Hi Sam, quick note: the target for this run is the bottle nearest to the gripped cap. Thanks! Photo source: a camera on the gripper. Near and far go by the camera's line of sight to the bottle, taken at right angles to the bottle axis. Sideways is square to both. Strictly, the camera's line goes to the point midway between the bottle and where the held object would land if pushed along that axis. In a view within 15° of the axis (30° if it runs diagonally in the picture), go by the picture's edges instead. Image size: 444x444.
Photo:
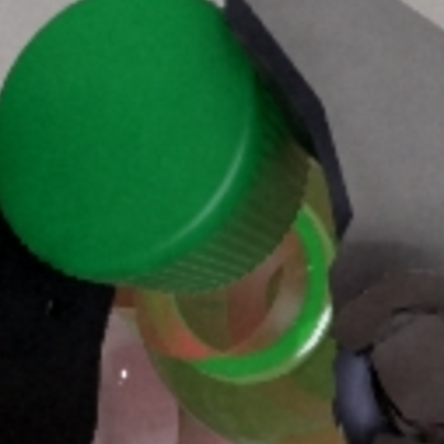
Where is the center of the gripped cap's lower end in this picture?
(186, 161)

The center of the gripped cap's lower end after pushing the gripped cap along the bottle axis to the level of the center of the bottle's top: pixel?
(245, 206)

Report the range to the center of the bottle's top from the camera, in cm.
10.9 cm

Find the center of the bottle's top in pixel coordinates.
(228, 269)
